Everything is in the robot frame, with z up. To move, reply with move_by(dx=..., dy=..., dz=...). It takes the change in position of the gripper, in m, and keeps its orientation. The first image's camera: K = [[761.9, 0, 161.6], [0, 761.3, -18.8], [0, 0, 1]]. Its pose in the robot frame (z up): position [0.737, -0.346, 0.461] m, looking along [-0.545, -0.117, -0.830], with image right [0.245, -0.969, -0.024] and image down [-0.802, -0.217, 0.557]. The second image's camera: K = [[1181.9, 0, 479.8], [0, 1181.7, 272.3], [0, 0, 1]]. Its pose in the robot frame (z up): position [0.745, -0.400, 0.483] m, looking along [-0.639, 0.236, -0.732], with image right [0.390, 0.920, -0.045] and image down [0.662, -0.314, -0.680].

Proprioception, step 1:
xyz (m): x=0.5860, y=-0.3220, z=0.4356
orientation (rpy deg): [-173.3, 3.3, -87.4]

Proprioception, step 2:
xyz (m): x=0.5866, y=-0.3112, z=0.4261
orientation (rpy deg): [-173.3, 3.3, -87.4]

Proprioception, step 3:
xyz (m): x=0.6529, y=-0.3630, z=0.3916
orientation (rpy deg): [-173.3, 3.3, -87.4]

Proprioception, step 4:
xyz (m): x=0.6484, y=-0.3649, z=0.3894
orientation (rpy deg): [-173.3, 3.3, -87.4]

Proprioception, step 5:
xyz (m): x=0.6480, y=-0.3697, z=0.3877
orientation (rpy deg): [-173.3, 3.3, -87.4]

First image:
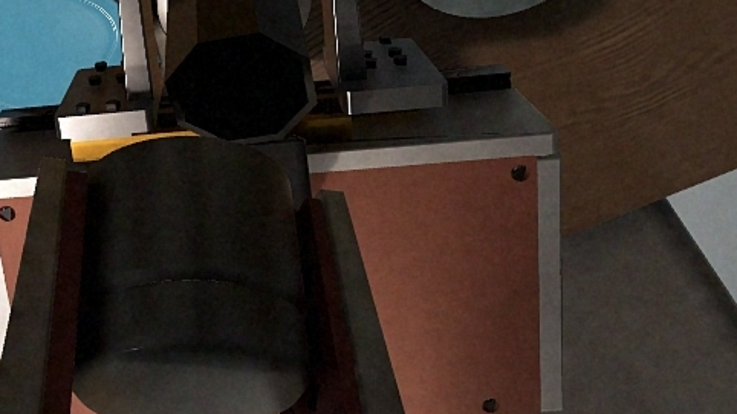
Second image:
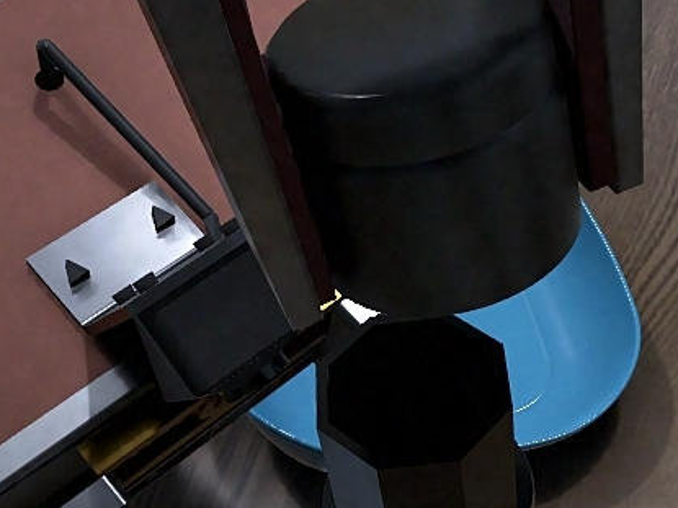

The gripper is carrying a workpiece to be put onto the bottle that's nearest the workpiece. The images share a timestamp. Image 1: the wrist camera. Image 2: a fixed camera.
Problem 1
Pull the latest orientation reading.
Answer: [-173.3, 3.3, -87.4]

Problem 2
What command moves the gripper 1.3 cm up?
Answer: move_by(dx=0.0000, dy=0.0000, dz=0.0130)

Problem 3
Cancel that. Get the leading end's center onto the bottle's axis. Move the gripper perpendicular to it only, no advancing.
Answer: move_by(dx=0.0053, dy=-0.0084, dz=0.0000)
